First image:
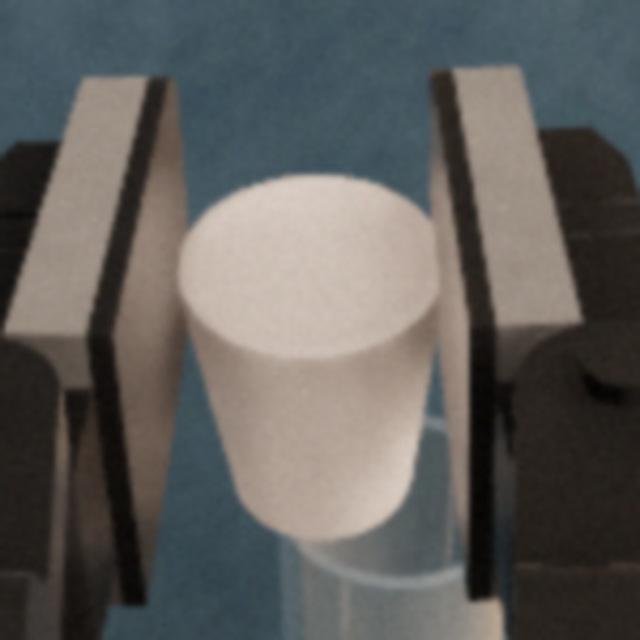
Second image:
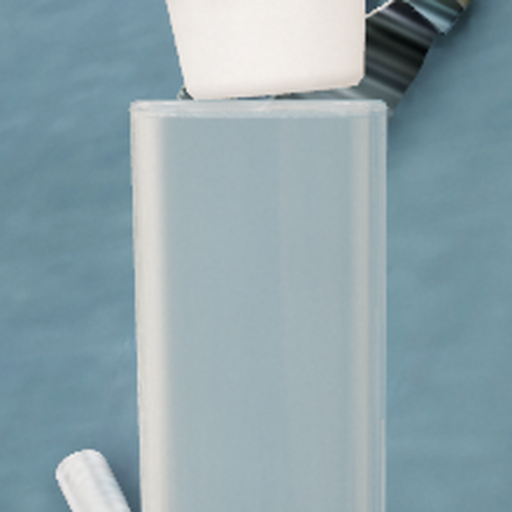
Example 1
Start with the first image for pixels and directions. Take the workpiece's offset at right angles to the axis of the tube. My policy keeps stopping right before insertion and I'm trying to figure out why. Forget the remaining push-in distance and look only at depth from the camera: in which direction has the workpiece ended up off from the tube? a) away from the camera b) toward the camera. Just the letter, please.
a
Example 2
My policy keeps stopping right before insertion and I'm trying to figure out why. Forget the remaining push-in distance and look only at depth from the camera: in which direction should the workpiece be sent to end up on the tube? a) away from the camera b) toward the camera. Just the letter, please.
b
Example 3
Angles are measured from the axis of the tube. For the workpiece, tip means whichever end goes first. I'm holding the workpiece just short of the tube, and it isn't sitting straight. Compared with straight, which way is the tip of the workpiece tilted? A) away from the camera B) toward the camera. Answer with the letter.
A
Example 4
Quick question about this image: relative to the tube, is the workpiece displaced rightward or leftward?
It's displaced leftward.
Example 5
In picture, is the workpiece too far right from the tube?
No
